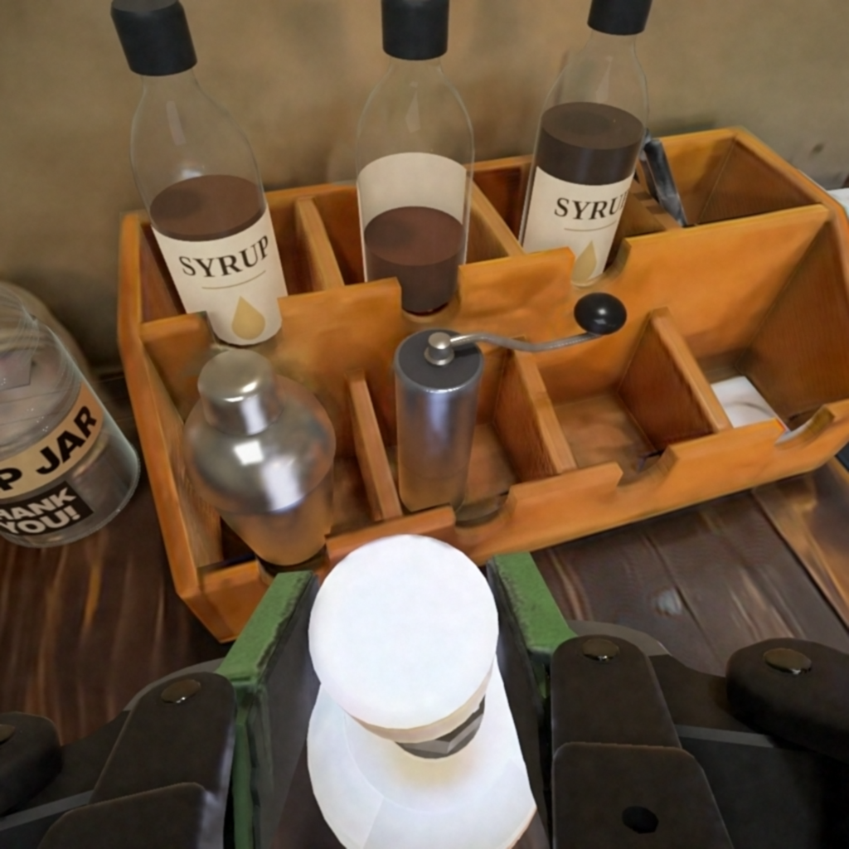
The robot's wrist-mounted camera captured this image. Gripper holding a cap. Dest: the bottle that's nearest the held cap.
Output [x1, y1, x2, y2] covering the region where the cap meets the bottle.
[210, 519, 540, 849]
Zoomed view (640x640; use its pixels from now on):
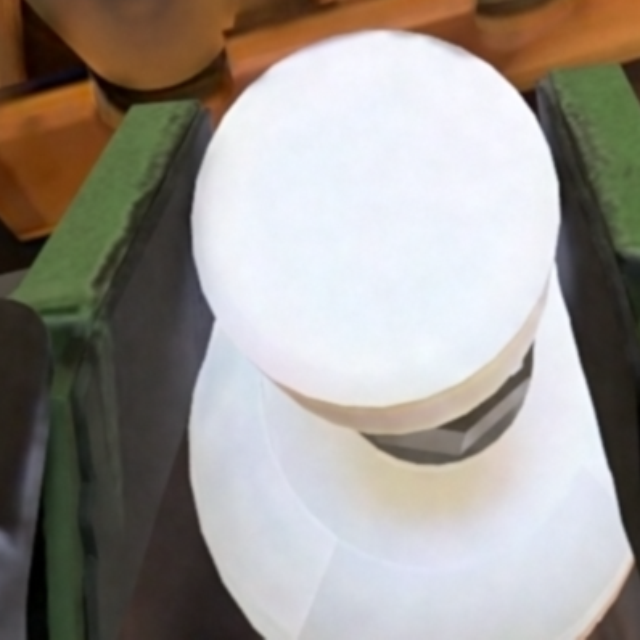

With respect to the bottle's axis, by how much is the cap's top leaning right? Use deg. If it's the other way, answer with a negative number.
-5

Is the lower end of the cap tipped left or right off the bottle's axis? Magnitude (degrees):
right, 5°

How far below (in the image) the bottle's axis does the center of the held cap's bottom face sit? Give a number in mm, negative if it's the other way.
2

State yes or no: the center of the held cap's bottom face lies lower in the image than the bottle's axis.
yes

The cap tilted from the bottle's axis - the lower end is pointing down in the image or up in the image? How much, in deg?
up, 2°
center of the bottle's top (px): [434, 313]
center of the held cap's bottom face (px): [391, 252]
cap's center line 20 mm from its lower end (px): [372, 194]
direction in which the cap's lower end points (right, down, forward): [0.06, 0.58, 0.81]
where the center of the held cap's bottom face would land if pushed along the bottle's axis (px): [391, 326]
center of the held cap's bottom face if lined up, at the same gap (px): [442, 237]
